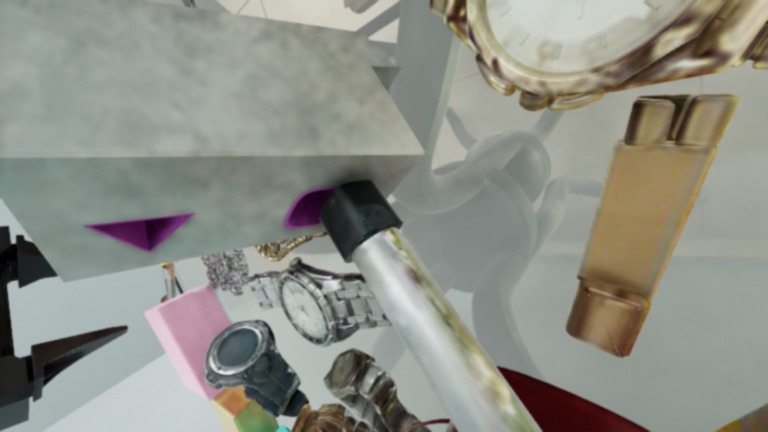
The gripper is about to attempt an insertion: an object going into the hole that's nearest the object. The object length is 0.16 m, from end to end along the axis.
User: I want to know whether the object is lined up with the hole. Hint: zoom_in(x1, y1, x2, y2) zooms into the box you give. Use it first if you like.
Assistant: zoom_in(120, 10, 470, 360)
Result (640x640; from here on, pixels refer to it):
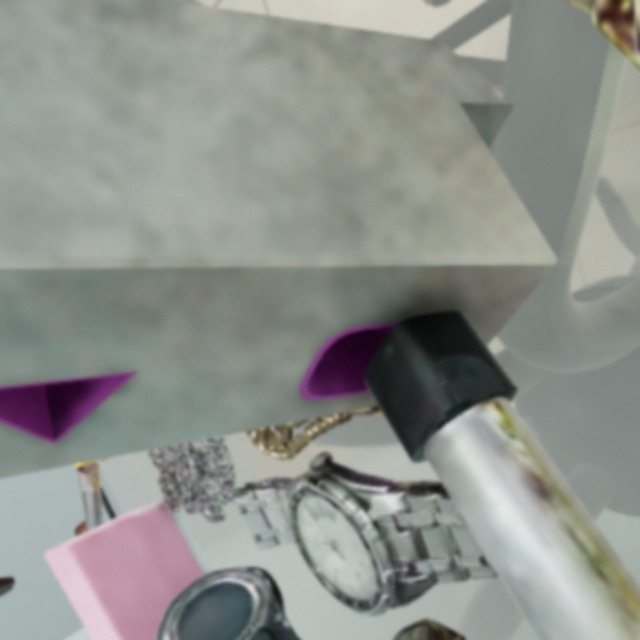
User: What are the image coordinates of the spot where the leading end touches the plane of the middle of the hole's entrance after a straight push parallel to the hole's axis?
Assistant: [409, 341]
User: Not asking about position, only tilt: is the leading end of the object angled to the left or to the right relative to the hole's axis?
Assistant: left
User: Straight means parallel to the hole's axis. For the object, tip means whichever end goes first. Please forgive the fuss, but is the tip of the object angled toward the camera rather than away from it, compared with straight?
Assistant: No
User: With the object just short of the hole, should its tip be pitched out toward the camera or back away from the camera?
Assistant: Out toward the camera
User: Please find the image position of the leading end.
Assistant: [411, 344]
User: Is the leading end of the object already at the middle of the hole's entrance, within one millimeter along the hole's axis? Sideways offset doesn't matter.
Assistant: yes
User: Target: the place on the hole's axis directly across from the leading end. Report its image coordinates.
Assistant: [368, 365]
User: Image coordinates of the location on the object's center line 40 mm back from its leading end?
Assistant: [589, 612]
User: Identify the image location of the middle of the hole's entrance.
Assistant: [367, 362]
